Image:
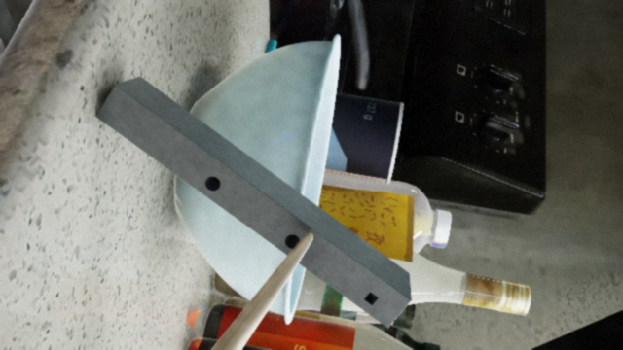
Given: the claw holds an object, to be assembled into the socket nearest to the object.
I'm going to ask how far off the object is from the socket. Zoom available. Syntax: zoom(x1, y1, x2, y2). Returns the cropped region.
zoom(260, 190, 360, 290)
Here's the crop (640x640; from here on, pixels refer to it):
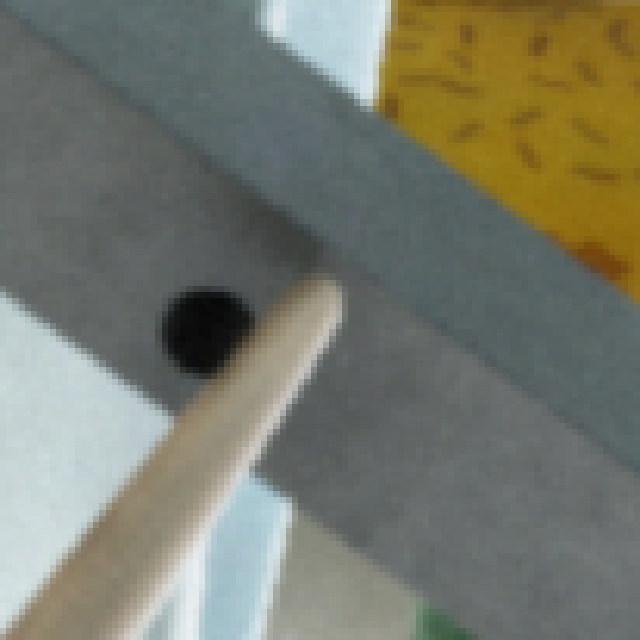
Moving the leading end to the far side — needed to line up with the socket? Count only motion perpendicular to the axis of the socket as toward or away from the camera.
Yes
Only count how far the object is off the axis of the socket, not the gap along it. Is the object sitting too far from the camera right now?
No
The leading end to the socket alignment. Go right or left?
Left
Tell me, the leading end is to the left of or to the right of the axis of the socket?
Right
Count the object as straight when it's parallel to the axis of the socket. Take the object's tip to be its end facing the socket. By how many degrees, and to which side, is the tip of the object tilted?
6° to the right
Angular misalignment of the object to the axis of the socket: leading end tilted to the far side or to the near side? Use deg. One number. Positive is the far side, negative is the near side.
+1
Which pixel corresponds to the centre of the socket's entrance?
(209, 333)
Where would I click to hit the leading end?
(320, 294)
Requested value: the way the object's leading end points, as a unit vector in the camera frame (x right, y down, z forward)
[0.20, -0.20, 0.96]
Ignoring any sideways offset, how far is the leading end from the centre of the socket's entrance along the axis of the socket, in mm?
2.0 mm
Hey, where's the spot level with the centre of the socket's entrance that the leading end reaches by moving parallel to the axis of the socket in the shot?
(323, 284)
